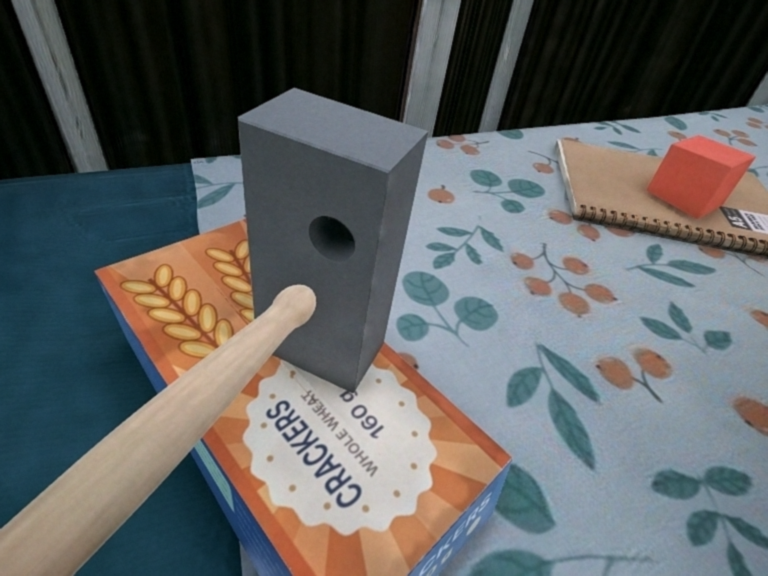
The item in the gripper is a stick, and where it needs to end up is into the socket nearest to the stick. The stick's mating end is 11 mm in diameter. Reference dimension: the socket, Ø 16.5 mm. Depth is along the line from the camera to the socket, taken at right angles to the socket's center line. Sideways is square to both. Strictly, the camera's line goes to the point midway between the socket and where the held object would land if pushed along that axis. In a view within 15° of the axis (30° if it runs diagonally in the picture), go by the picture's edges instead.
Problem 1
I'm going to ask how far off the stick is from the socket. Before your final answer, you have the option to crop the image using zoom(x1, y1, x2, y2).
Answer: zoom(180, 200, 400, 420)
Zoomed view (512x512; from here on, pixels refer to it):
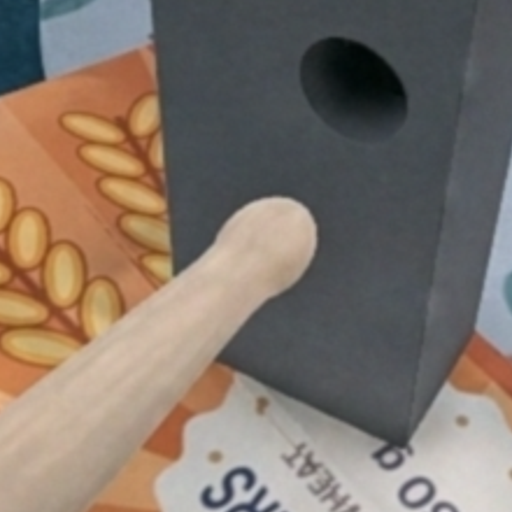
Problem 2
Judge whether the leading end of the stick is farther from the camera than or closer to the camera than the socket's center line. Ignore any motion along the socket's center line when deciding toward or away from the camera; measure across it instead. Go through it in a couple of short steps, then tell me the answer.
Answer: Leading end at (303, 211), socket at (352, 91)
Gap along the axis ≈ 18.5 mm
Pushed straight in, it lands at (372, 132)
Its miss has a component of 16.6 px farther from the camera
Scale that way ≈ 5.15 px/mm
Offset = 16.6 / 5.15 = 3.2 mm
So: farther
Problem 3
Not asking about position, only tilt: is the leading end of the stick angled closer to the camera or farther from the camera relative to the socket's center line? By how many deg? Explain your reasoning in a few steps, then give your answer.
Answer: If it were straight, the stick would be seen about 51° from end-on
It's seen about 62° from end-on
Its rear end leans 62 - 51 = 11° farther from the camera, so its leading end points closer to the camera
So: 11 degrees closer
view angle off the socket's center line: 45 degrees
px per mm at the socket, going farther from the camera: 5.2
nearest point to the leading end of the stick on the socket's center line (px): (279, 169)
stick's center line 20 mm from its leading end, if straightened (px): (211, 316)
